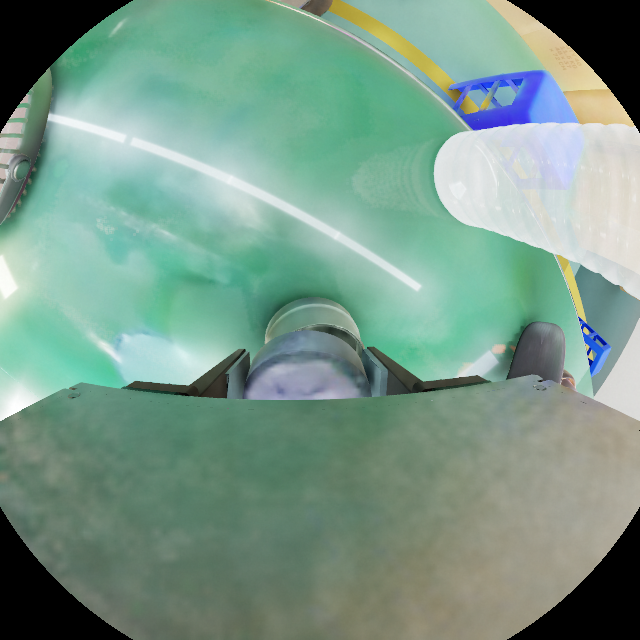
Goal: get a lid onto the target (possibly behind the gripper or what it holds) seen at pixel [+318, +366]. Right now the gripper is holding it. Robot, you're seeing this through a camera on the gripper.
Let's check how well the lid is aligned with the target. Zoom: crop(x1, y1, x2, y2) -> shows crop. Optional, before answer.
crop(190, 270, 410, 490)
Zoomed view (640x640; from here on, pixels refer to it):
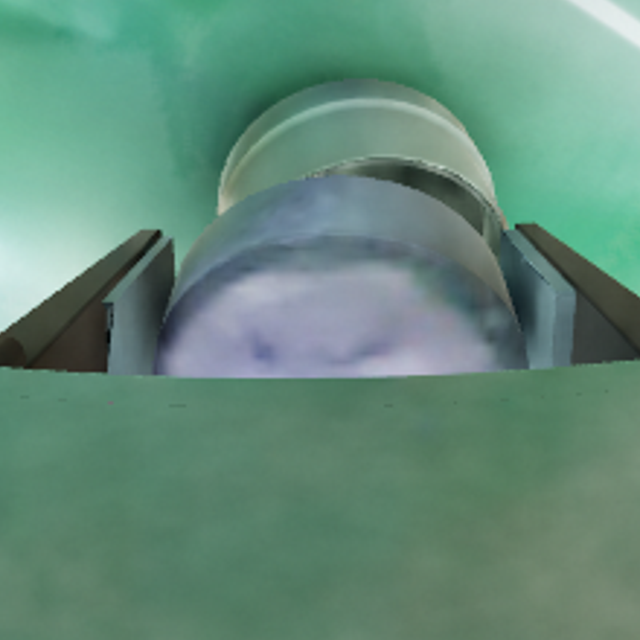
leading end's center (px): (339,325)
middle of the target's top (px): (373,280)
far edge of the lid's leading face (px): (367,437)
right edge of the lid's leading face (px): (507,297)
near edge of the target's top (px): (347,154)
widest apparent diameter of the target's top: 290 px
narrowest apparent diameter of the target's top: 225 px
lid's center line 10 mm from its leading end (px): (340,361)
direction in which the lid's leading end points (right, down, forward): [-0.05, -0.42, 0.91]
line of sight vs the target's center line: 39°
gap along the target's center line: 12.8 mm
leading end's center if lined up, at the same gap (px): (384,322)
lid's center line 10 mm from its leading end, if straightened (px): (347,363)
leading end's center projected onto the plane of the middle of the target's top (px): (331,283)
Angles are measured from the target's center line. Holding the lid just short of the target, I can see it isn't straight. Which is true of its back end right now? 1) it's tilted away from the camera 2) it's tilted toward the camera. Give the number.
2
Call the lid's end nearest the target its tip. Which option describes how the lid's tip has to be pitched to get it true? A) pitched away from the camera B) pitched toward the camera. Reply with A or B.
B
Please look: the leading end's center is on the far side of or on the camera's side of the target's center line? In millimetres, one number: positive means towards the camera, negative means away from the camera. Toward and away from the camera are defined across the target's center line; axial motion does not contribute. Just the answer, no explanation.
+1.7
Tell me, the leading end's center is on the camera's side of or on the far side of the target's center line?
camera's side
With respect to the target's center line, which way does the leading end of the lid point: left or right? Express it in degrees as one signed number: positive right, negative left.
+6
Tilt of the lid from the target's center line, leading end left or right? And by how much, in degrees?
right, 6°
